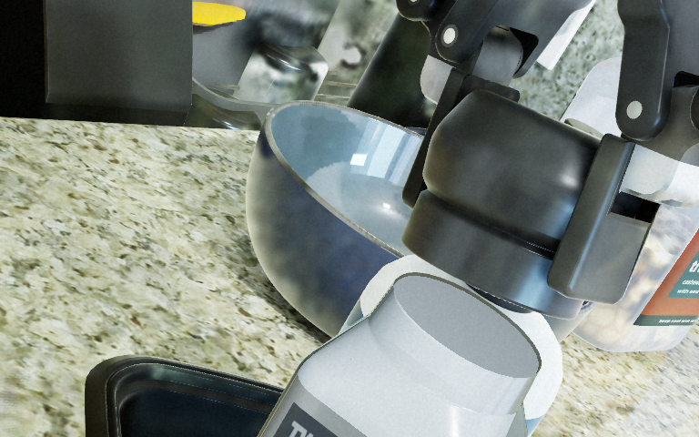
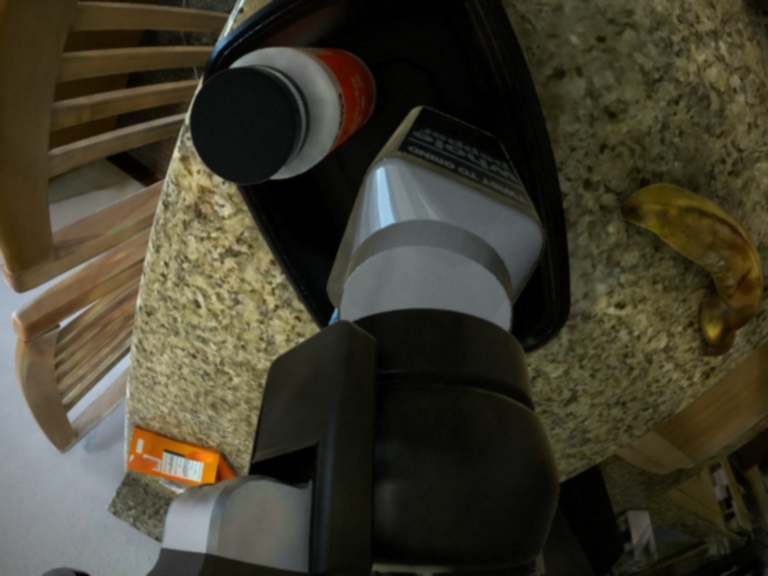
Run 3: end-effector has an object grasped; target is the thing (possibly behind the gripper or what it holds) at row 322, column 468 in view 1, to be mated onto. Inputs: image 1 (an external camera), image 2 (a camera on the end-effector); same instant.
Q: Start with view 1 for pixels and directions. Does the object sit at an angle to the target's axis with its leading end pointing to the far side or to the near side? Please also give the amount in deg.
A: 12° to the near side

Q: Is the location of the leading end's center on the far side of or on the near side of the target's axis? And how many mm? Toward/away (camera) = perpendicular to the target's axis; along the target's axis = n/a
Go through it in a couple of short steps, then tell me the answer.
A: View 1: leading end at (487, 278), target at (468, 322)
View 2: leading end at (420, 374), target at (423, 325)
Let g be the gap along the axis, d the offset away from view 1's camera, and s the offset to the right in view 1
s ≈ -1.9 mm
In view 1 it looks 11.6 mm out along the axis: 0.93 g + 0.37 d = 11.6
In view 2 it looks 11.1 mm out along the axis: 0.63 g + 0.77 d - 0.12 s = 11.1
Solving: g = 10.2 mm, d = 5.8 mm
=> 5.8 mm to the far side

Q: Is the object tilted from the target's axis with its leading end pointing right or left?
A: Right
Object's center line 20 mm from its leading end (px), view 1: (520, 205)
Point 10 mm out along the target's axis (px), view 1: (488, 290)
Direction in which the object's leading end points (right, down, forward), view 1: [-0.39, 0.91, 0.14]
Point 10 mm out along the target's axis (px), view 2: (419, 354)
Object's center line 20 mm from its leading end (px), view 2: (419, 458)
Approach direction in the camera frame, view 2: [0.16, -0.55, 0.82]
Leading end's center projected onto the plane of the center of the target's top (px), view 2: (424, 344)
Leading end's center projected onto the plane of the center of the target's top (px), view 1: (466, 311)

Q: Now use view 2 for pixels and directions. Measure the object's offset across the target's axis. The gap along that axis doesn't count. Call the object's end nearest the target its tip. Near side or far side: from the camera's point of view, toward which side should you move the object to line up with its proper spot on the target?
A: Near side

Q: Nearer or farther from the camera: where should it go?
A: nearer
